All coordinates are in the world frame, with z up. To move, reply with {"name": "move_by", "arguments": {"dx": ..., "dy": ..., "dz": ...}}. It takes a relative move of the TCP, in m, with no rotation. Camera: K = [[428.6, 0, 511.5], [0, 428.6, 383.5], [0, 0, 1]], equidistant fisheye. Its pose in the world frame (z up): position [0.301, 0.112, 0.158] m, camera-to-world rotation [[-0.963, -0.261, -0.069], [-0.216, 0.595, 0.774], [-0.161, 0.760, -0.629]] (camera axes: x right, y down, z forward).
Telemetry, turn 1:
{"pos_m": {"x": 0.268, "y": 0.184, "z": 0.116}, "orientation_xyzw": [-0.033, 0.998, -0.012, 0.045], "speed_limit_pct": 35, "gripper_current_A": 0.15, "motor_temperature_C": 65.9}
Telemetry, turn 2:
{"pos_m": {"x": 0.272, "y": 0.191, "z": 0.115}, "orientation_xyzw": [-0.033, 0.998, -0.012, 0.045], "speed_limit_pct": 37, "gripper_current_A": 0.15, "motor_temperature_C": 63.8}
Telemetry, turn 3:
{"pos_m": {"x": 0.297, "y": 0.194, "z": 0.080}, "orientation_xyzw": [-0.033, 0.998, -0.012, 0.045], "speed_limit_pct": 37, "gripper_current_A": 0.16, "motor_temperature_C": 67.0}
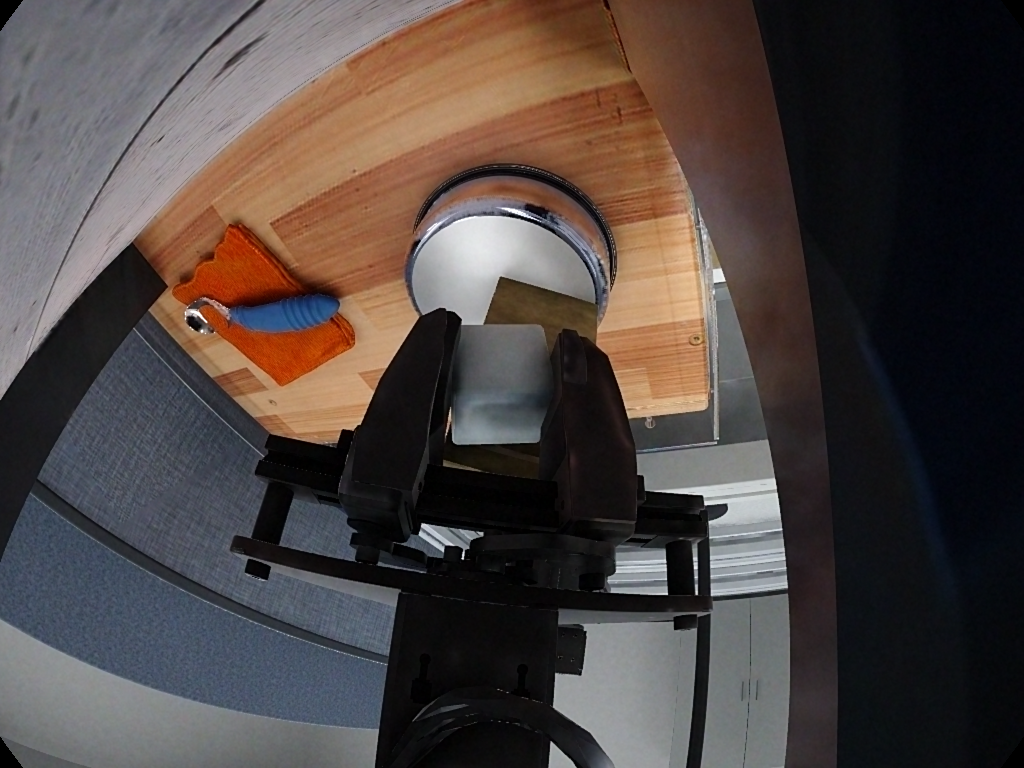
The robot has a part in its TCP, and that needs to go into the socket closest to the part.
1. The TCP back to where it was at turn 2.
{"name": "move_by", "arguments": {"dx": -0.025, "dy": -0.003, "dz": 0.035}}
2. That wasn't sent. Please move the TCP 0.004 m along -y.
{"name": "move_by", "arguments": {"dx": 0.000, "dy": -0.004, "dz": 0.000}}
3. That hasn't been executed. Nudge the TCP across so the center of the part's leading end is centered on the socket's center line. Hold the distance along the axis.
{"name": "move_by", "arguments": {"dx": -0.010, "dy": 0.000, "dz": -0.003}}
